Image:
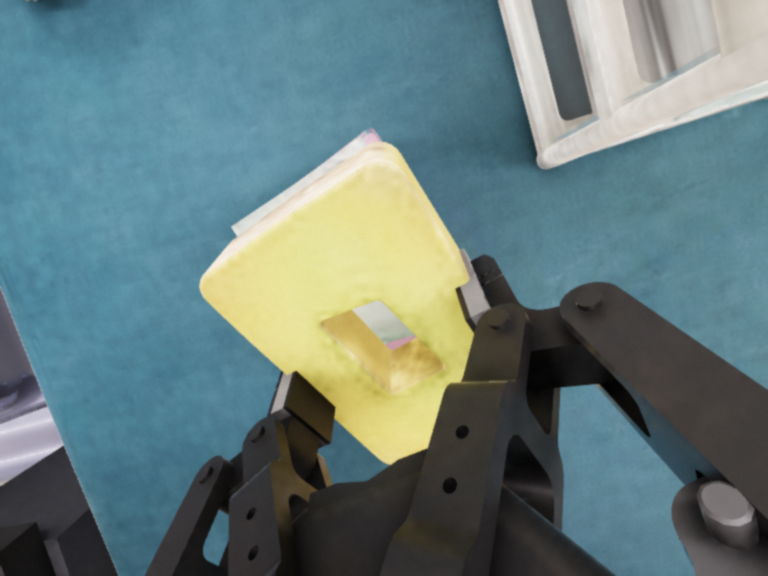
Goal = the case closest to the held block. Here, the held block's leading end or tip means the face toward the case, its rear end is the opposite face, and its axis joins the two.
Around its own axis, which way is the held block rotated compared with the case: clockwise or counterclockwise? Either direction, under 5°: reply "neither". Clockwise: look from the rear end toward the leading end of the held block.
neither
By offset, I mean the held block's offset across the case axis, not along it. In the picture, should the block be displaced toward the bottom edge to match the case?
No
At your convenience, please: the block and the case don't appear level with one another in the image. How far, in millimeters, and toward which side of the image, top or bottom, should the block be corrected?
Toward the top, 1.5 mm
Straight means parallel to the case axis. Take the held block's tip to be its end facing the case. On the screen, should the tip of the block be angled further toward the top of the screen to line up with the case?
No
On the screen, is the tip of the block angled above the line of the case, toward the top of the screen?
Yes
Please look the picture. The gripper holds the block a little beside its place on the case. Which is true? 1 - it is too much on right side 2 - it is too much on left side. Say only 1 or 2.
1
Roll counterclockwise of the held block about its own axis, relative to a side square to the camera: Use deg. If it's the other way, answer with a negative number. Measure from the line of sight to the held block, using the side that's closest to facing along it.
+32
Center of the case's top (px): (376, 295)
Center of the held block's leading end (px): (388, 311)
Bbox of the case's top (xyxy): [225, 124, 520, 444]
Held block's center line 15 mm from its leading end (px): (388, 336)
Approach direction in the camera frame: [0.02, -0.15, 0.99]
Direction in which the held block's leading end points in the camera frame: [0.00, -0.53, 0.85]
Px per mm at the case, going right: 2.1
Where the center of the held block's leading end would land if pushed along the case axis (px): (388, 298)
